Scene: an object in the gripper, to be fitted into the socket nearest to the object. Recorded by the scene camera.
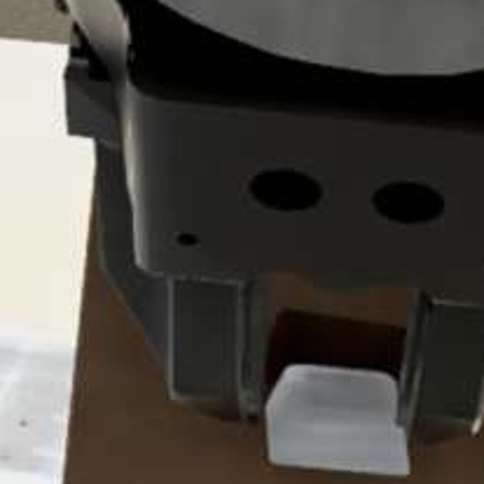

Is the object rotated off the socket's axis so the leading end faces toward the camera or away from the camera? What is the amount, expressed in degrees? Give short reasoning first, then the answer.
If it were straight, the object would be seen about 21° from end-on
It's seen about 25° from end-on
Its rear end leans 25 - 21 = 4° away from the camera, so its leading end points toward the camera
So: toward, 4 degrees
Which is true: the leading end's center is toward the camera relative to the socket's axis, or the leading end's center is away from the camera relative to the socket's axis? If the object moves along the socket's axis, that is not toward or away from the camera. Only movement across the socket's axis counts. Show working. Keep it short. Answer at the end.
Leading end at [335, 386], socket at [340, 358]
Gap along the axis ≈ 8.3 mm
Pushed straight in, it lands at [341, 363]
Its miss has a component of 4.8 px away from the camera
Scale that way ≈ 7.7 px/mm
Offset = 4.8 / 7.7 = 0.6 mm
So: away
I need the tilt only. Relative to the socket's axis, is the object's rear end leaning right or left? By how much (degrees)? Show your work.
Leading end at [335, 386]
10 mm back along its center line: [340, 423]
If it were straight, that would be at [328, 416]
The difference has a component of 13.1 px right
At about 8.67 px/mm, that's 13.1 / 8.67 = 1.5 mm
Its rear end leans asin(1.5 / 10) = 9° that way, so its leading end points left
So: right, 9 degrees
